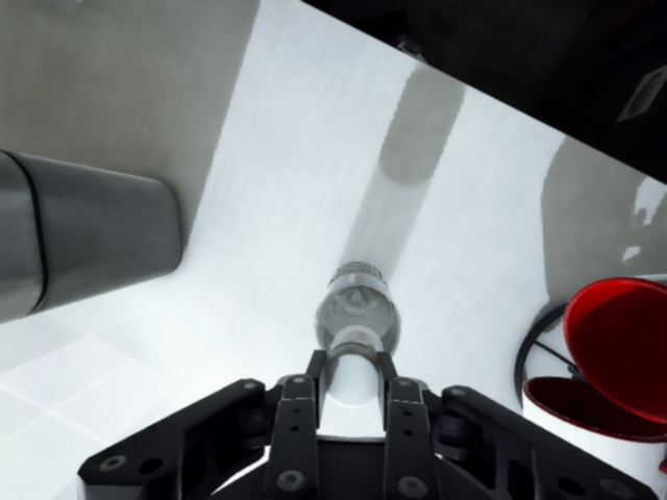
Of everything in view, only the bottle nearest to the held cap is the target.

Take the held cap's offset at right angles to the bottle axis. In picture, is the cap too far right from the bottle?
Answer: No
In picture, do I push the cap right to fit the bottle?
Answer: Yes
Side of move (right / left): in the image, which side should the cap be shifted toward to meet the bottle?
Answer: Right
